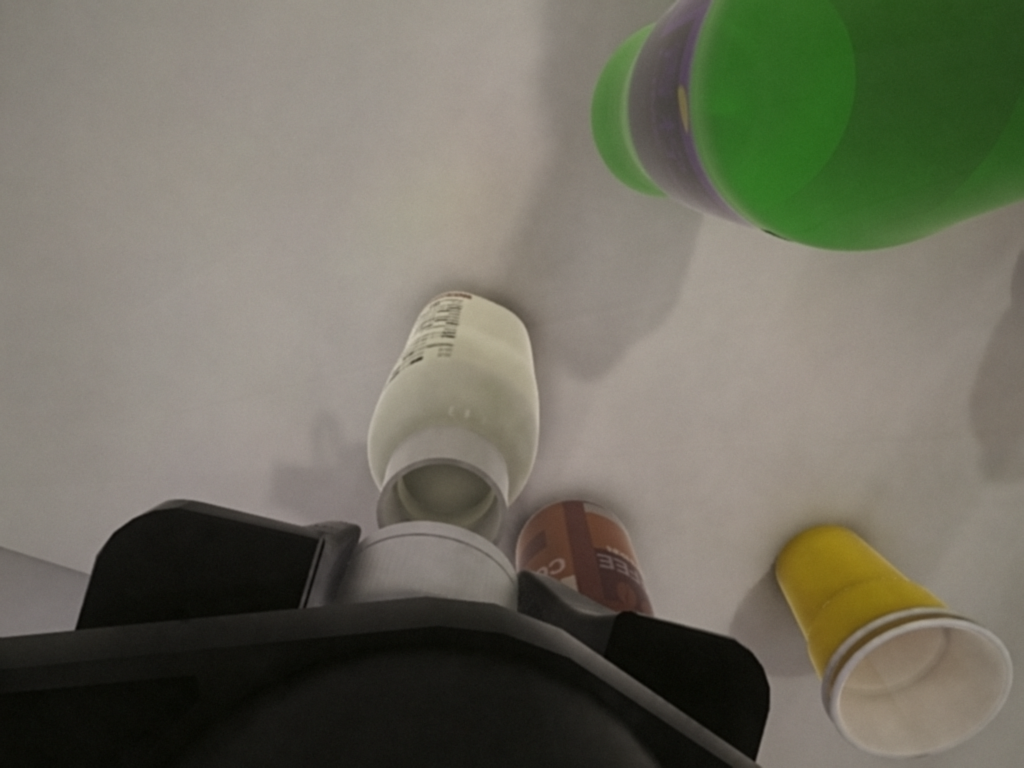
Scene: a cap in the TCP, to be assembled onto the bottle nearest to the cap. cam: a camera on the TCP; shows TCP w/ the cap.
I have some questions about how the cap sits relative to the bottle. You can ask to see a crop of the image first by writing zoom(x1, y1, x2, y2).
zoom(280, 350, 650, 720)
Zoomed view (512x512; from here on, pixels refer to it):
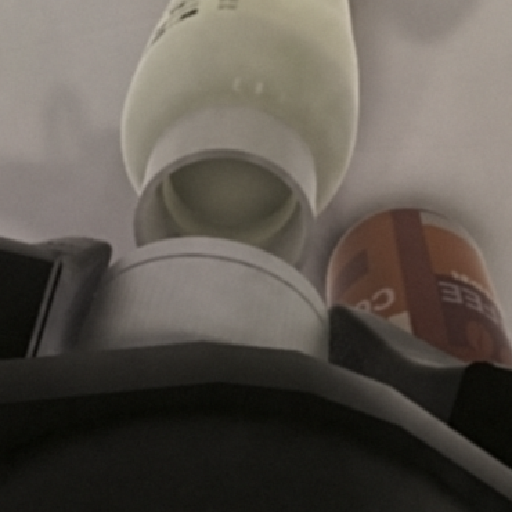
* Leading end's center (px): (210, 325)
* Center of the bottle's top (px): (224, 229)
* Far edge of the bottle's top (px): (213, 305)
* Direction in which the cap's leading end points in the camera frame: [0.05, -0.52, 0.85]
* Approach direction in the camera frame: [-0.02, -0.35, 0.94]
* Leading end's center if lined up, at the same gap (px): (213, 303)
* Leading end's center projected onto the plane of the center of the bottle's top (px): (221, 250)

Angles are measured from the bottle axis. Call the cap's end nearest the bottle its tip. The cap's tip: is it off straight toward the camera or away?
Toward, by 11.3°.

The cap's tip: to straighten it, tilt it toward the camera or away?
Away, by 11.3°.

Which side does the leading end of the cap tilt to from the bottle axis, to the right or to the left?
Right

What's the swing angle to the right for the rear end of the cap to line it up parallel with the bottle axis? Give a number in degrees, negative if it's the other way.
2.2

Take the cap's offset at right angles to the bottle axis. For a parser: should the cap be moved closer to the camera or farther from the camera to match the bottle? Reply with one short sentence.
It should be moved closer to the camera.
